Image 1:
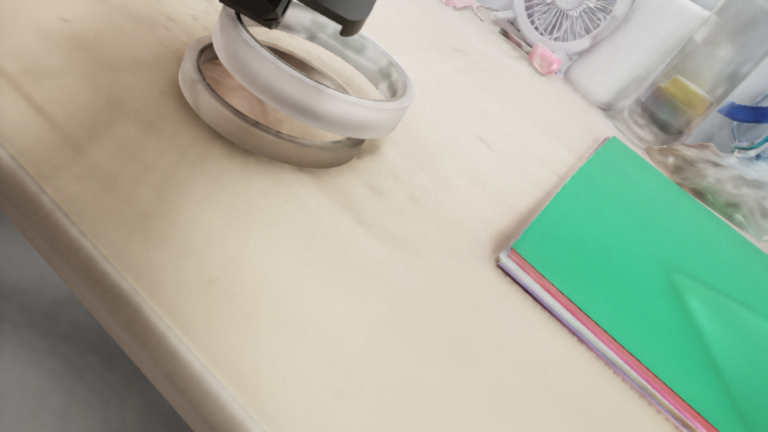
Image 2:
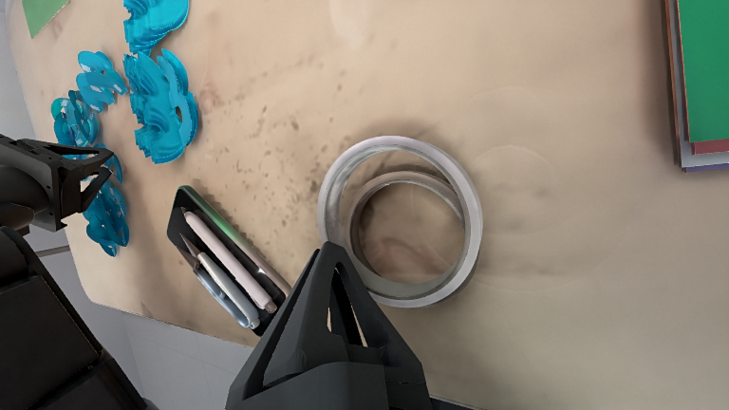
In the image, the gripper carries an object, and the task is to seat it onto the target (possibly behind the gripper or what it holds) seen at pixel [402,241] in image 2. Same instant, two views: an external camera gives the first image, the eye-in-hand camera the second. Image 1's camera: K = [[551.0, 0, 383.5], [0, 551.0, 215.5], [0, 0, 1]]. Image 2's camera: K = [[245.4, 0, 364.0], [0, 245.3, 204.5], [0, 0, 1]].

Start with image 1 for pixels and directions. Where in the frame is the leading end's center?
(311, 75)

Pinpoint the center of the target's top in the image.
(283, 88)

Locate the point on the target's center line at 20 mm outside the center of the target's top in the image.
(300, 49)

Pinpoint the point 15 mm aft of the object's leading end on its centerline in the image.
(324, 47)

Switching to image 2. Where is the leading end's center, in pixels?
(396, 219)

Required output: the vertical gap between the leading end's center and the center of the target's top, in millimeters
6 mm

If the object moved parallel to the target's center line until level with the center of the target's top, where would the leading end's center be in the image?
(399, 217)

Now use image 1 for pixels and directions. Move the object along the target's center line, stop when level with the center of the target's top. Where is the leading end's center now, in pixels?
(306, 86)

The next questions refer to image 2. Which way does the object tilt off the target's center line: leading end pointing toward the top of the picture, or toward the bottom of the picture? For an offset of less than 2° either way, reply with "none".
none

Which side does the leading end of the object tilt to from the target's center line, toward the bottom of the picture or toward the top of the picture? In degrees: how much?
down, 1°

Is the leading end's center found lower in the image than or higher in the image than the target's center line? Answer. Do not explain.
higher
